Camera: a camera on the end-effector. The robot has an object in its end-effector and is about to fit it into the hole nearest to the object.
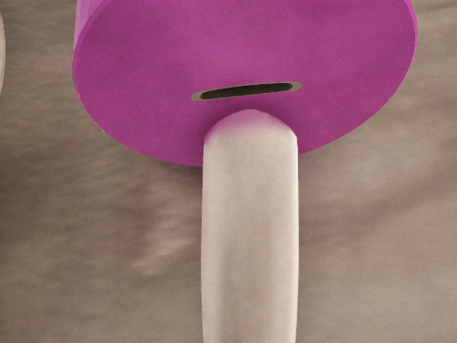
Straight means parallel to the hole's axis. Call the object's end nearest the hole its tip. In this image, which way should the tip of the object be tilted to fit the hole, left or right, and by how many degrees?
Left, 7 degrees
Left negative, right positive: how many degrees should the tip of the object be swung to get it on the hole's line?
-7°
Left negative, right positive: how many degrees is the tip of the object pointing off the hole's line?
7°
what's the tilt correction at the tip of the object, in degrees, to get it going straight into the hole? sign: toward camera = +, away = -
-11°
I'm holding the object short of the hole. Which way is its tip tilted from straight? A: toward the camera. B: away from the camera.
A
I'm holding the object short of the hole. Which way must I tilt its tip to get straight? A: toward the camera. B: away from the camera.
B
